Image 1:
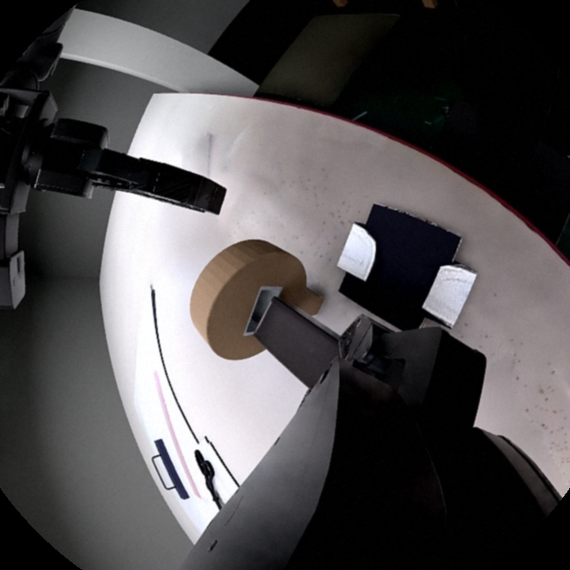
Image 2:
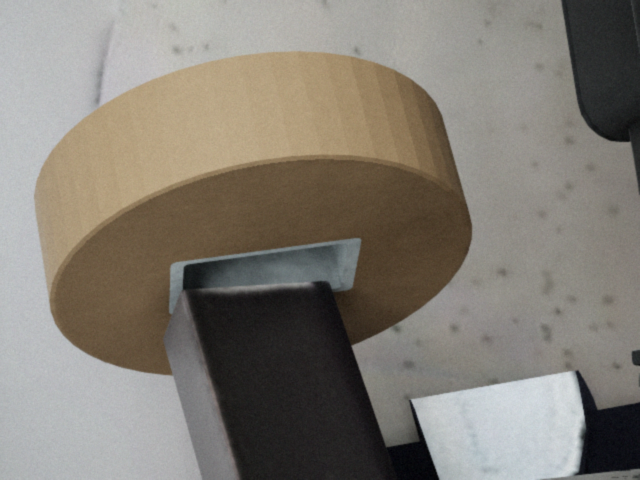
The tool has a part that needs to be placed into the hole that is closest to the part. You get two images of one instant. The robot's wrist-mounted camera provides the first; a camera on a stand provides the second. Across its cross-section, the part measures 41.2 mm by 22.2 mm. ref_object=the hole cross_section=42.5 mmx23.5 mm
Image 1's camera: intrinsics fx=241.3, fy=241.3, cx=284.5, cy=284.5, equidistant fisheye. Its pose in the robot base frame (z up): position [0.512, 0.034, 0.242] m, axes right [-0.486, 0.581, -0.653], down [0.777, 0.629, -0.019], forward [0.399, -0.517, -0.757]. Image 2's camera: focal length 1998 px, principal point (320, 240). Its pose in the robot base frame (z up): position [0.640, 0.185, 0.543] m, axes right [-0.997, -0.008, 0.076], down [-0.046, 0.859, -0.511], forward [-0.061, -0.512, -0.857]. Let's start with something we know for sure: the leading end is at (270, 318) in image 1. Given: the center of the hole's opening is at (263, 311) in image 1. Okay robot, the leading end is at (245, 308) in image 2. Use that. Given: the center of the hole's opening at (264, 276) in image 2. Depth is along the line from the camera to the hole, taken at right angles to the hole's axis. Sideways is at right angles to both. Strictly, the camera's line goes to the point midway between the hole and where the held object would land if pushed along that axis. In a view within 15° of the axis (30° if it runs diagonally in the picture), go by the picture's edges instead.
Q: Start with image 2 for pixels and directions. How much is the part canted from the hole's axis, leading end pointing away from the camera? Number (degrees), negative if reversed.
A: 5
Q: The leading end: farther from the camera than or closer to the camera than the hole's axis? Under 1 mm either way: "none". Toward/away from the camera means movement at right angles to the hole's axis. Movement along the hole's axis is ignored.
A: farther
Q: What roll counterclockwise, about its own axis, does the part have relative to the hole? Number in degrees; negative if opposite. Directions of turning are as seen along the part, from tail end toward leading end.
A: -13
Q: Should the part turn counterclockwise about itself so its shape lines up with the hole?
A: yes
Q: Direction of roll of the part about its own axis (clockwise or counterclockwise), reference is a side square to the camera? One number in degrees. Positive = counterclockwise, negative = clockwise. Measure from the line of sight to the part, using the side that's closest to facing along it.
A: -24
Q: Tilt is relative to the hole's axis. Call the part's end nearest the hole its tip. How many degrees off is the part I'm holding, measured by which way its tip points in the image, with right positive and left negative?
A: -5°
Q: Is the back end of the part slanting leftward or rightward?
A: It slants rightward.
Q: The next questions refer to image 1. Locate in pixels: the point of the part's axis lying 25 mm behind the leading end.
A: (288, 332)
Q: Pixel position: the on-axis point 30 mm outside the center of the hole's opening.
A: (286, 330)
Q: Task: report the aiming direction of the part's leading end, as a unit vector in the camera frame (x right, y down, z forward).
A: [-0.62, -0.39, 0.68]
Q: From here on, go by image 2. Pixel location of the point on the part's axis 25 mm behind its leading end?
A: (270, 387)
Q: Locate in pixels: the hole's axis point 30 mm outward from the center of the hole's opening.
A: (286, 379)
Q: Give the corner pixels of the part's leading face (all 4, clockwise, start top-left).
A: (179, 287), (330, 278), (307, 328), (161, 338)
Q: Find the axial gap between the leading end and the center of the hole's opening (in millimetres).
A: 3.8
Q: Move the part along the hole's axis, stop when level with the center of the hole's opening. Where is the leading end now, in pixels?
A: (242, 295)
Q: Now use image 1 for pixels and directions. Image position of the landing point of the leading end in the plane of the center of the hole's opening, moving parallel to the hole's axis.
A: (268, 315)
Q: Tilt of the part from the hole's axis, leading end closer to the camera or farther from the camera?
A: farther
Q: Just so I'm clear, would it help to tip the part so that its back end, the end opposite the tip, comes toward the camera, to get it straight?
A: No
